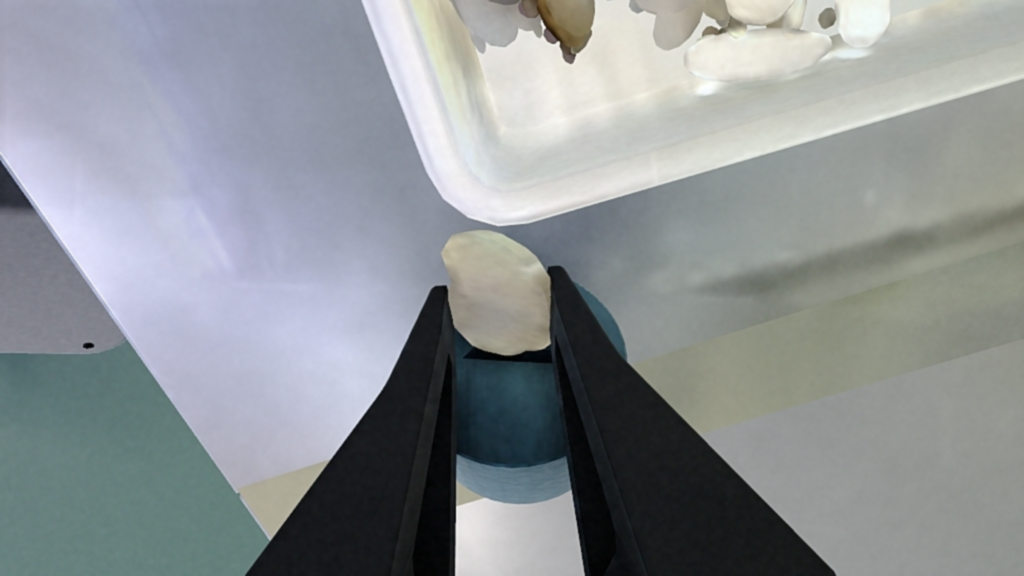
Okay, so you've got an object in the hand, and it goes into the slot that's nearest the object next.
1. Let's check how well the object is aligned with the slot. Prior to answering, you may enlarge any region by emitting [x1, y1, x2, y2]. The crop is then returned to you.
[420, 150, 660, 390]
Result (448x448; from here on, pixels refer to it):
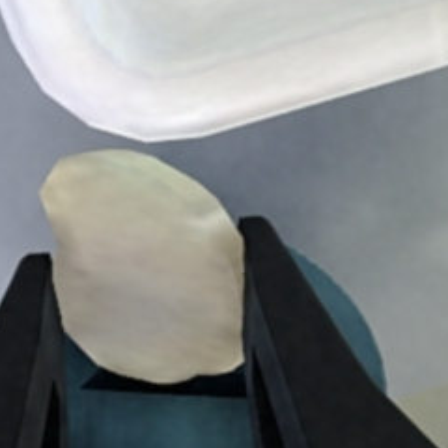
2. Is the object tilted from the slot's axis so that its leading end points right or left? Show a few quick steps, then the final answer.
Leading end at (176, 377)
30 mm back along its center line: (138, 252)
If it were straight, that would be at (161, 250)
The difference has a component of 23.7 px left
At about 8.72 px/mm, that's 23.7 / 8.72 = 2.7 mm
Its tail end leans asin(2.7 / 30) = 5° that way, so its leading end points right
Final answer: right
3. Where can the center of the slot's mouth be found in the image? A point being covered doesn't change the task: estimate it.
(176, 382)
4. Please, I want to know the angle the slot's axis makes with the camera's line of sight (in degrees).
29 degrees
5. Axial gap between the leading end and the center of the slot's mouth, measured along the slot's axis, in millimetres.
1.3 mm
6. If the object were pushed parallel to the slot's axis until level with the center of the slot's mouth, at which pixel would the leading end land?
(176, 382)
